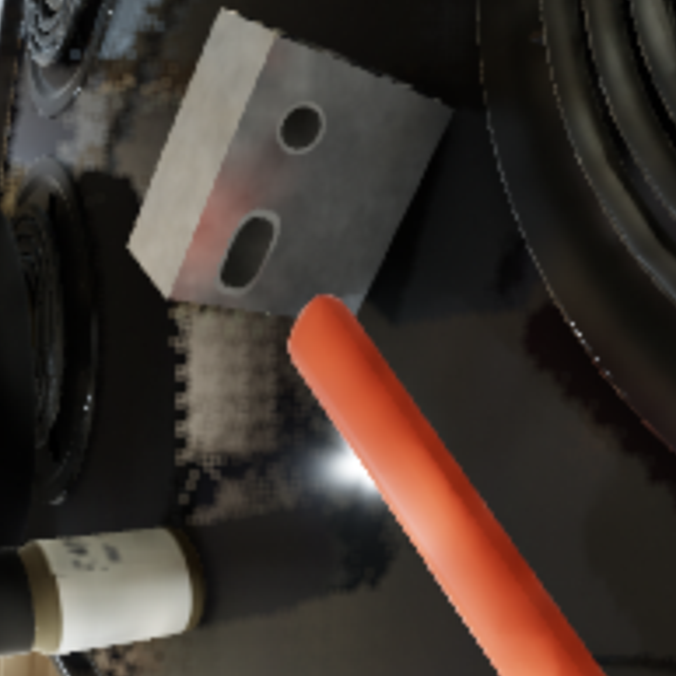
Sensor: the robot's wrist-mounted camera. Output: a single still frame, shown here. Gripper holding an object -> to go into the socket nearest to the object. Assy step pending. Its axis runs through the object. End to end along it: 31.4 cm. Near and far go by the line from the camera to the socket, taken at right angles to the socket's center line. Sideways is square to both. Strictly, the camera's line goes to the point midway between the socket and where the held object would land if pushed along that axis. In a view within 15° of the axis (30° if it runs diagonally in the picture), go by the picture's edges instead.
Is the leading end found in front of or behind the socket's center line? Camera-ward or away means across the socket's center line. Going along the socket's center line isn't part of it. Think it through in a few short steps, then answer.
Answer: Leading end at [307, 315], socket at [247, 253]
Gap along the axis ≈ 19.1 mm
Pushed straight in, it lands at [266, 274]
Its miss has a component of 28.9 px away from the viewer
Scale that way ≈ 3.35 px/mm
Offset = 28.9 / 3.35 = 8.6 mm
Final answer: behind

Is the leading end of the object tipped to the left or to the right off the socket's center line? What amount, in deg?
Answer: right, 8°

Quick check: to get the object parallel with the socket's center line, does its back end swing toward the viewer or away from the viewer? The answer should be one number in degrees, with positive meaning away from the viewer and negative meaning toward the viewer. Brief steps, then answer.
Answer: If it were straight, the object would be seen about 45° from end-on
It's seen about 47° from end-on
Its back end leans 47 - 45 = 2° away from the viewer, so its leading end points toward the viewer
Final answer: -2
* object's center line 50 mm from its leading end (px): [423, 485]
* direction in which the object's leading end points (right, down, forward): [-0.42, -0.61, 0.67]
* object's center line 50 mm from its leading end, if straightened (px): [448, 457]
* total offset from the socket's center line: 8.6 mm
